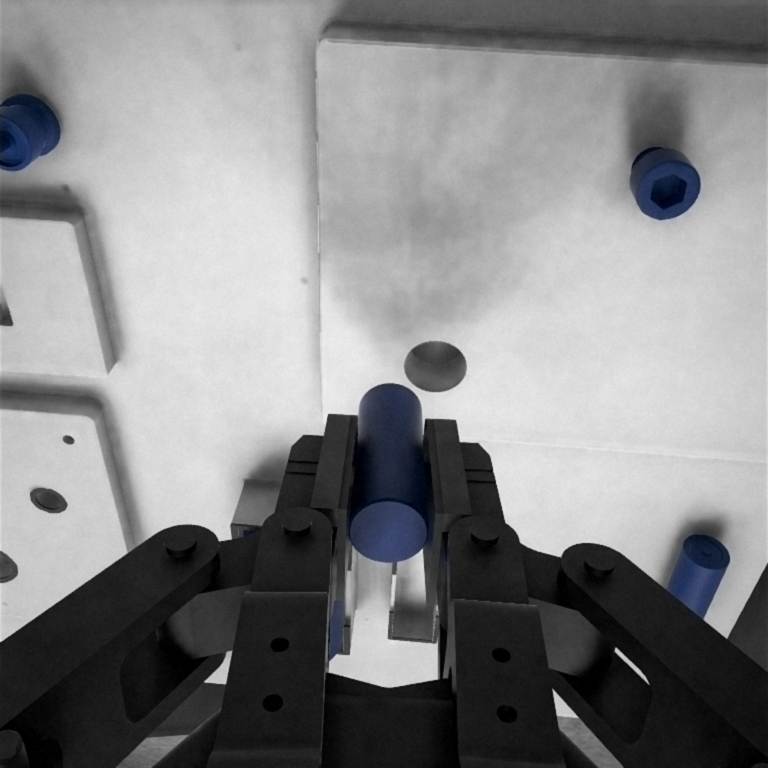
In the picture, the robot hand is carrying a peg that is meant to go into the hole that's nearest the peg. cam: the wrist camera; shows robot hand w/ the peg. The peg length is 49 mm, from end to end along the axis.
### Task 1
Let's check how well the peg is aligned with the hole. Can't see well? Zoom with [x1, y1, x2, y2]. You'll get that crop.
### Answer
[140, 260, 540, 660]
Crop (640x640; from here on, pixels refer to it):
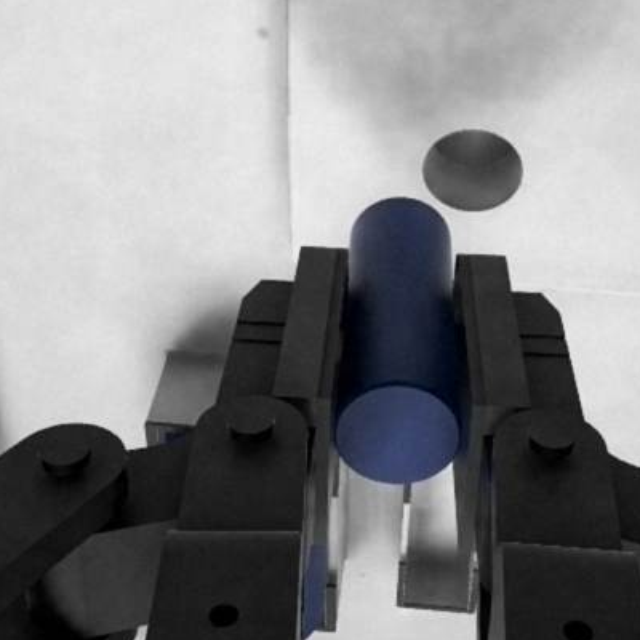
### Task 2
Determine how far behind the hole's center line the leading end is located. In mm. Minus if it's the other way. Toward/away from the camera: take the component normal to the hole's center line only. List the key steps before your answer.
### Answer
Leading end at [400, 240], hole at [472, 171]
Gap along the axis ≈ 16.4 mm
Pushed straight in, it lands at [407, 180]
Its miss has a component of 14.1 px away from the viewer
Scale that way ≈ 4.77 px/mm
Offset = 14.1 / 4.77 = 3.0 mm
Answer: +3.0
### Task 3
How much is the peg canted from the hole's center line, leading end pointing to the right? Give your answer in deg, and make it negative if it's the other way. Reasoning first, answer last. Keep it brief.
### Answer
Leading end at [400, 240]
30 mm back along its center line: [398, 348]
If it were straight, that would be at [384, 374]
The difference has a component of 12.3 px to the right
At about 7.2 px/mm, that's 12.3 / 7.2 = 1.7 mm
Its tail end leans asin(1.7 / 30) = 3° that way, so its leading end points to the left
Answer: -3
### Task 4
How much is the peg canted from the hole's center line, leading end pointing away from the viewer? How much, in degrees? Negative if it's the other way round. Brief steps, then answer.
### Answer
If it were straight, the peg would be seen about 39° from end-on
It's seen about 30° from end-on
Its tail end leans 39 - 30 = 9° toward the viewer, so its leading end points away from the viewer
Answer: +9
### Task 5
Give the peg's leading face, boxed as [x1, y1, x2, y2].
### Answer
[350, 195, 450, 283]
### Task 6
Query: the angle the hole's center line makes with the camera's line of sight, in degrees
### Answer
35°
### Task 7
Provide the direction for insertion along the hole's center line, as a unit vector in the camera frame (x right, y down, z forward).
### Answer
[0.08, -0.59, 0.80]
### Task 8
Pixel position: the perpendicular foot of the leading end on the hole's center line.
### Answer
[470, 231]
